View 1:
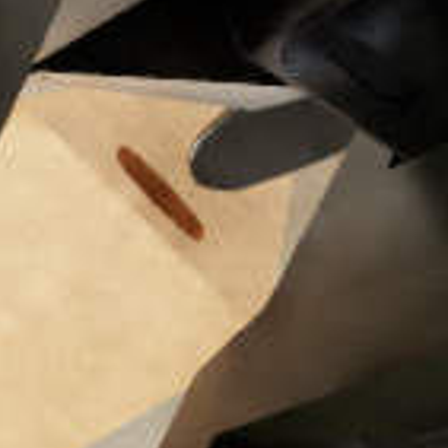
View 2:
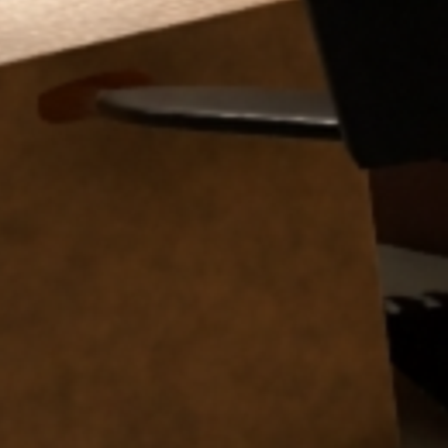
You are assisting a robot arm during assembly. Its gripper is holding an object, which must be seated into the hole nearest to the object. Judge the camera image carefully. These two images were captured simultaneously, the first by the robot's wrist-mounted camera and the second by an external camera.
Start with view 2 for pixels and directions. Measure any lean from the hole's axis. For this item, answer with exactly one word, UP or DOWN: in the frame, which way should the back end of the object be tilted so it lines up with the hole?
DOWN
